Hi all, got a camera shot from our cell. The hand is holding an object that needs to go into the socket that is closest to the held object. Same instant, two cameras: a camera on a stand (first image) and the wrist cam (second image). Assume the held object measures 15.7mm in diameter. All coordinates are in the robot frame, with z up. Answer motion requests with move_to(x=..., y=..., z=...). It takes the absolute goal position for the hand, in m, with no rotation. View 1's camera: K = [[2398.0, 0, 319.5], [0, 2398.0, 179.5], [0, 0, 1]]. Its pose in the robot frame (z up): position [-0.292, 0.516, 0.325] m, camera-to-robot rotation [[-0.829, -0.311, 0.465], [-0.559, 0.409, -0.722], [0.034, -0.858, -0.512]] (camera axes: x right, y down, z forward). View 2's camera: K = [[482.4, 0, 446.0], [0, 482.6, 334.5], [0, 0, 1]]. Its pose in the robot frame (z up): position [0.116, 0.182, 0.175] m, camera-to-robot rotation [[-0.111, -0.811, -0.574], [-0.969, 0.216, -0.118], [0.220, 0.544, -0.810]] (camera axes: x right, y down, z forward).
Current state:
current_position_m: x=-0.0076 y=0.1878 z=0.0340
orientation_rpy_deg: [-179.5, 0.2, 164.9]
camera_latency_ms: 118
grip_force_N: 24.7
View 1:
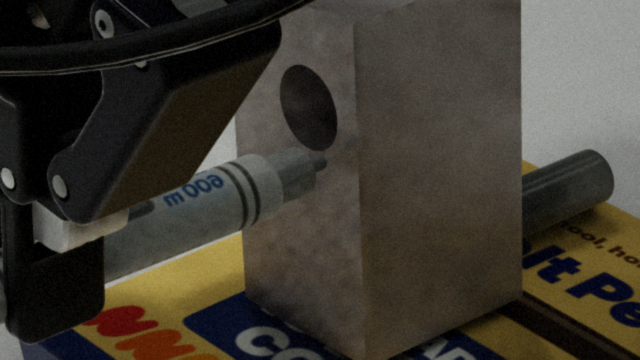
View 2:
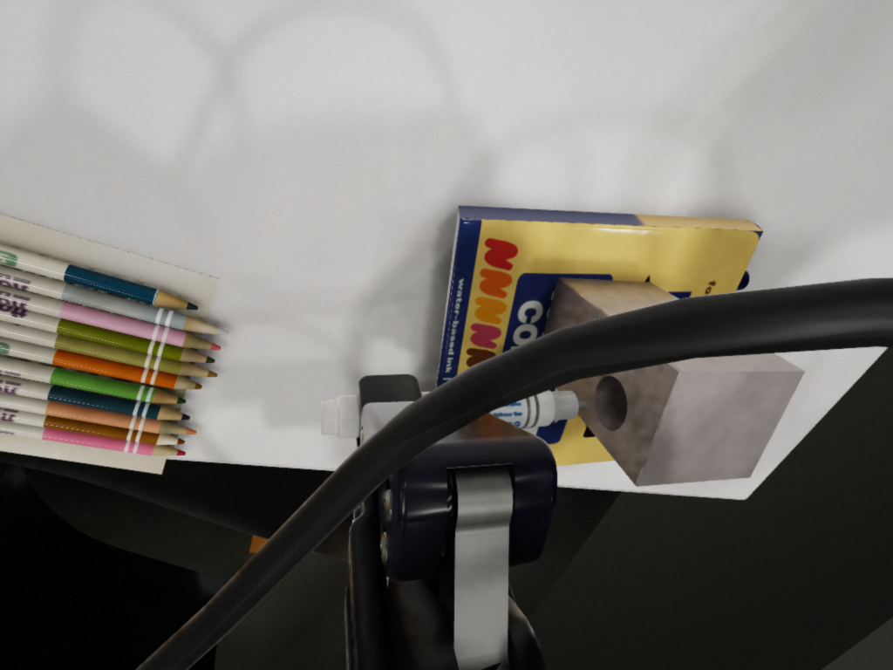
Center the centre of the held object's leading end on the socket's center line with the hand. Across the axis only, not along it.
move_to(x=0.0008, y=0.1854, z=0.0437)

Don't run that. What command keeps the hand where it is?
move_to(x=-0.0076, y=0.1878, z=0.0340)
